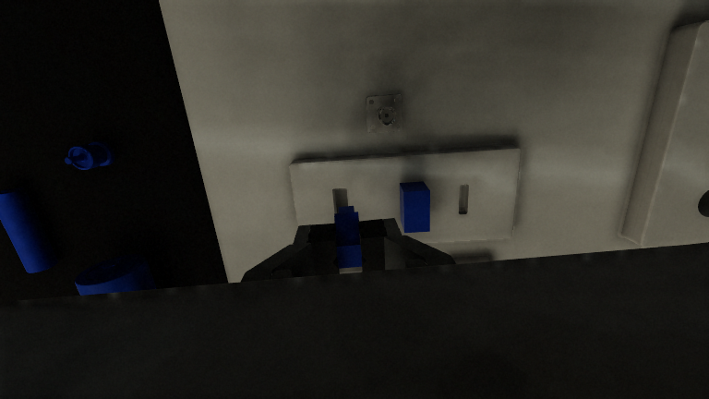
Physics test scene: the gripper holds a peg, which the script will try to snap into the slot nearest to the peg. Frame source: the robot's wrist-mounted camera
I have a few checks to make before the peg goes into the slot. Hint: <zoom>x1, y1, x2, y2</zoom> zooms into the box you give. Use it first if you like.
<zoom>290, 170, 390, 270</zoom>
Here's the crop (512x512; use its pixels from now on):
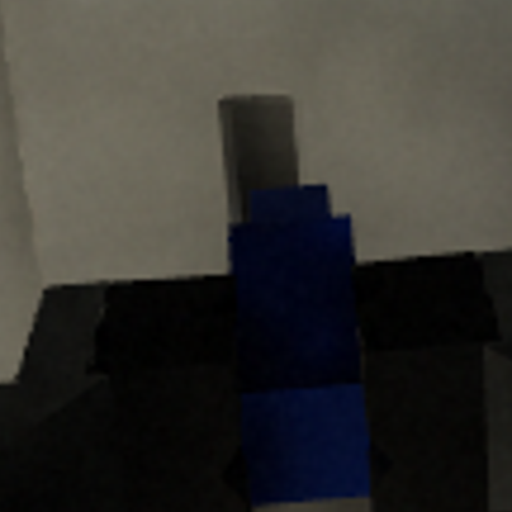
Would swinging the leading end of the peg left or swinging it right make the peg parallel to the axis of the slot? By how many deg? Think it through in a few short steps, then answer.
Leading end at (298, 282)
20 mm back along its center line: (304, 407)
If it were straight, that would be at (287, 390)
The difference has a component of 18.5 px right
At about 13.24 px/mm, that's 18.5 / 13.24 = 1.4 mm
Its back end leans asin(1.4 / 20) = 4° that way, so its leading end points left
So: right, 4 deg
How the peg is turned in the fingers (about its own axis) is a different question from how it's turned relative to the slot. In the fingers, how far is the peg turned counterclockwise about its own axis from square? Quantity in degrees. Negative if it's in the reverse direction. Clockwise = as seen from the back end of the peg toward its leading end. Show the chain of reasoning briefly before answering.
Across its leading end, its midline runs from (259, 285) to (336, 278)
Square in the fingers, that would run from (259, 285) to (336, 279)
So it's rolled about 0°
So: 0
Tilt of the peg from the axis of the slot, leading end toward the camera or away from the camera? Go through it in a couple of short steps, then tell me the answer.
If it were straight, the peg would be seen about 24° from end-on
It's seen about 28° from end-on
Its back end leans 28 - 24 = 4° away from the camera, so its leading end points toward the camera
So: toward
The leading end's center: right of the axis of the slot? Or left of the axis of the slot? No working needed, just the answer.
right
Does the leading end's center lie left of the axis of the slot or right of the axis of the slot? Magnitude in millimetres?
right, 4.5 mm
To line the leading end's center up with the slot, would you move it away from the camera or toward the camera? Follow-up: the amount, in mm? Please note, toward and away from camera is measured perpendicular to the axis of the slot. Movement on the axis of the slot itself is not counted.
away, 1.0 mm
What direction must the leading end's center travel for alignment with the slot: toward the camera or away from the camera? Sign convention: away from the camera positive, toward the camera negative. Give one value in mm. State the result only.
1.0
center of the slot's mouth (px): (263, 185)
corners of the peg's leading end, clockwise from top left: (249, 190), (328, 183), (343, 369), (269, 375)
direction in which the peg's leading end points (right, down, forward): [-0.04, -0.39, 0.92]
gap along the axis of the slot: 25.3 mm
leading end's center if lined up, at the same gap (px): (246, 285)
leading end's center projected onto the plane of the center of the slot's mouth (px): (307, 182)
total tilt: 5 deg
